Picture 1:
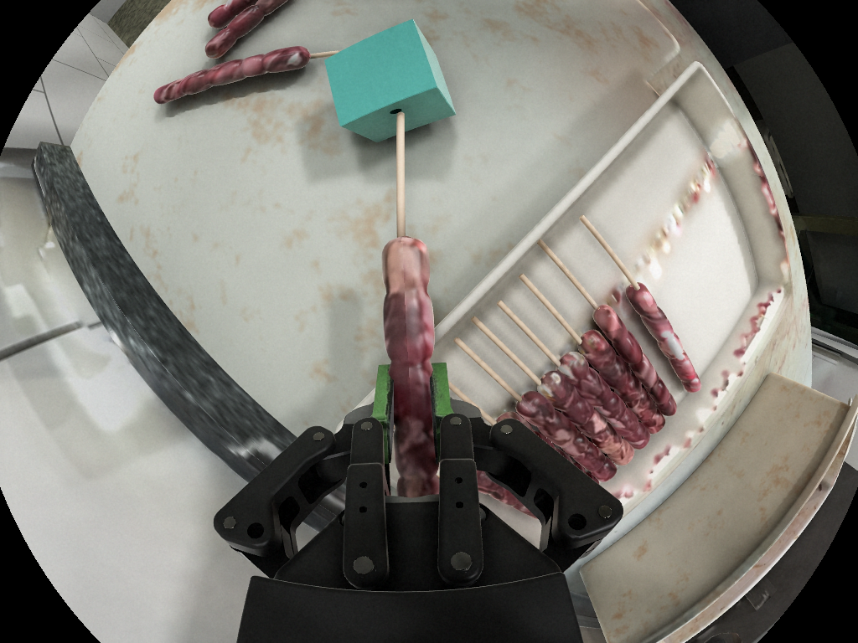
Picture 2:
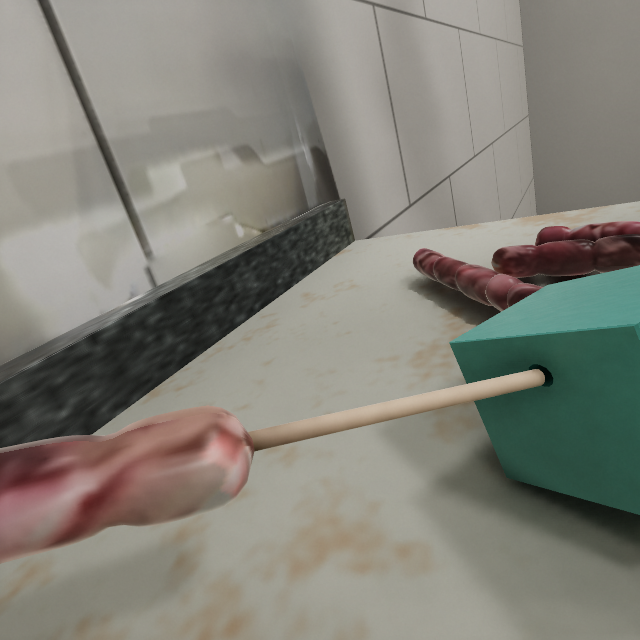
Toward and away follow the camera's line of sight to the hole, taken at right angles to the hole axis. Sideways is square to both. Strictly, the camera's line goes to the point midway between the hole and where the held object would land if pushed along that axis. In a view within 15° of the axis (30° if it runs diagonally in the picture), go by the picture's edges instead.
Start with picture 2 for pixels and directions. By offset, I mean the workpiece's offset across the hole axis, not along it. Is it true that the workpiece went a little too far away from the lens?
No
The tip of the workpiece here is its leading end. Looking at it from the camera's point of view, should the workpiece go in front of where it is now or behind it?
behind
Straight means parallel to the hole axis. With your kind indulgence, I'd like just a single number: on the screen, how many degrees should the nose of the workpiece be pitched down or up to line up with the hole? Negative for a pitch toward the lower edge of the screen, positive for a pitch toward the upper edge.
+16.9°
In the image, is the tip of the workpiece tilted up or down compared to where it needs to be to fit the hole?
down
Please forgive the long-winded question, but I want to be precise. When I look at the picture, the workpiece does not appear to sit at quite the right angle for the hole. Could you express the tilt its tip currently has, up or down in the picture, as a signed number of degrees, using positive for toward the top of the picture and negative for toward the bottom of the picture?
-16.9°
